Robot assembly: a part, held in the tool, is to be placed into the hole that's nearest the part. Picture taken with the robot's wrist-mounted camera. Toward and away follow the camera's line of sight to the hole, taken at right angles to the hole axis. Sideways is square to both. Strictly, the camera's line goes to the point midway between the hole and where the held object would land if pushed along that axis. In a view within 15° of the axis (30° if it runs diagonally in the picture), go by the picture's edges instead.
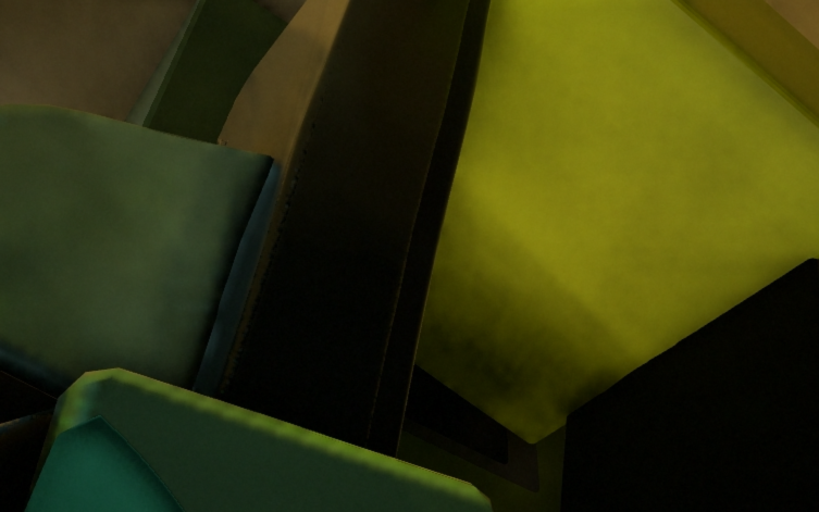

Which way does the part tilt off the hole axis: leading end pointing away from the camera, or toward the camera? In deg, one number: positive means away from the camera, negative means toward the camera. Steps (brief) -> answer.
Leading end at (404, 300)
30 mm back along its center line: (697, 34)
If it were straight, that would be at (686, 13)
The difference has a component of 6.5 px toward the camera
At about 4.06 px/mm, that's 6.5 / 4.06 = 1.6 mm
Its rear end leans asin(1.6 / 30) = 3° that way, so its leading end points away from the camera
Answer: 3
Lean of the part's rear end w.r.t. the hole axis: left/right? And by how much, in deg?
Right, 3°
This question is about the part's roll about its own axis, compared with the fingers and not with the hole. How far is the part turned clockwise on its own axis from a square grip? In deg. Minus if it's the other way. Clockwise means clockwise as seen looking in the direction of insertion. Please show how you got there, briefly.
Across its leading end, its midline runs from (258, 193) to (538, 399)
Square in the fingers, that would run from (250, 210) to (540, 380)
So it's rolled about 9° clockwise
Answer: 9
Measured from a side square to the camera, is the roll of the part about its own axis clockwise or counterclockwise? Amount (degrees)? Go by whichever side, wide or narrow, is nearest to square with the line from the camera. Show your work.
Across its leading end, its midline runs from (258, 193) to (538, 399)
Square to the camera, that would run from (284, 168) to (525, 433)
So it's rolled about 18° counterclockwise
Answer: Counterclockwise, 18°
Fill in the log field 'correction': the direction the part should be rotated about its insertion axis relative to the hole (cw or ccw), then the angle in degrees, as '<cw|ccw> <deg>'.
ccw 10
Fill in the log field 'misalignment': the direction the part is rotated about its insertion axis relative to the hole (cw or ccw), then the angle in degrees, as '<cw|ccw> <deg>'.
cw 10
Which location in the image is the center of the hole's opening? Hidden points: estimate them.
(364, 335)
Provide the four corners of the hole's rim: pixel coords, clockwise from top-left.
(218, 201), (504, 355), (508, 467), (184, 309)
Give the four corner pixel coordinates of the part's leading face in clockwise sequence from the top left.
(283, 154), (547, 353), (529, 451), (230, 236)
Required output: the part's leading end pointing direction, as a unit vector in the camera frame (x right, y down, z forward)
[-0.59, 0.55, 0.59]
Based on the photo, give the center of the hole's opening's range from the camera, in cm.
7.9 cm
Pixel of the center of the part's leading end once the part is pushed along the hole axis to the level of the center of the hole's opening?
(366, 339)
